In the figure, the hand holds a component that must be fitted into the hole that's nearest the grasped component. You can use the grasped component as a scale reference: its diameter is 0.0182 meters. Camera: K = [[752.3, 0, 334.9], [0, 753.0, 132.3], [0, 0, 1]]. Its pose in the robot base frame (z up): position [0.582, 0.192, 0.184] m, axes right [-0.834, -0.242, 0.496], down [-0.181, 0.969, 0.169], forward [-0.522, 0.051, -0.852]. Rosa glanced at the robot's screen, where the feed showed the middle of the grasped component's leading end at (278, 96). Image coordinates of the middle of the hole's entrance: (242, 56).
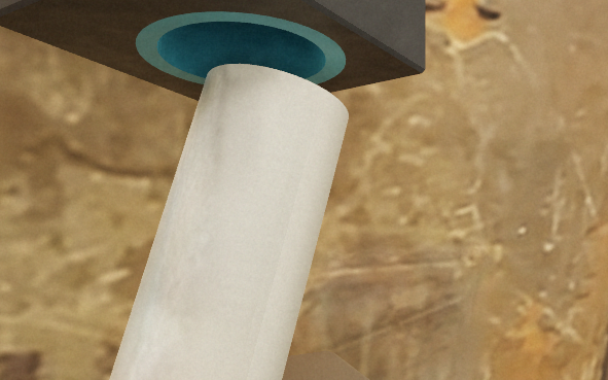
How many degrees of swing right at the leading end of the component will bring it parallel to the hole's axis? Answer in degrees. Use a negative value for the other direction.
-12
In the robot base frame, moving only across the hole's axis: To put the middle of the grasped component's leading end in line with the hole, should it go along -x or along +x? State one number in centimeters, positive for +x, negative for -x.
0.4
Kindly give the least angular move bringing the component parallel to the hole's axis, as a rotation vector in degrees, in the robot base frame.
[5, -4, 10]
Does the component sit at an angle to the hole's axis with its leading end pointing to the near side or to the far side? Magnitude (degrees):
0°
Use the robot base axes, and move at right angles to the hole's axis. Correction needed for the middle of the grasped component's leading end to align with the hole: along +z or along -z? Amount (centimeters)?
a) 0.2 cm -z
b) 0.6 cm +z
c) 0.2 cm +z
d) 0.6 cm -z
a
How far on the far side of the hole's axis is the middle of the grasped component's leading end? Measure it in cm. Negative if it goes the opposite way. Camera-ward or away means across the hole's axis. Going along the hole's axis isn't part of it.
0.0
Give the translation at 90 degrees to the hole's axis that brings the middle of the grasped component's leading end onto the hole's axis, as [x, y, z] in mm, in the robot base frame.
[4.3, 0.8, -1.9]
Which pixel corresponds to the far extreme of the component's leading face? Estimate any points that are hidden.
(275, 117)
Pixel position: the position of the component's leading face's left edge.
(207, 76)
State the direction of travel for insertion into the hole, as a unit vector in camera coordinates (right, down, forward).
[0.03, -0.96, 0.28]
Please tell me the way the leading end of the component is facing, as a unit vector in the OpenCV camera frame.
[0.24, -0.93, 0.29]
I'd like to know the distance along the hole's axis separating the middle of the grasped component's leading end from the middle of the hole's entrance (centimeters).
0.5 cm
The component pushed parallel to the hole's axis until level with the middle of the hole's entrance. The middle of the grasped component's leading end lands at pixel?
(280, 59)
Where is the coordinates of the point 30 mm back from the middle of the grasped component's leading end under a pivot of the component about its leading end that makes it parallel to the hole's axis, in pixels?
(263, 347)
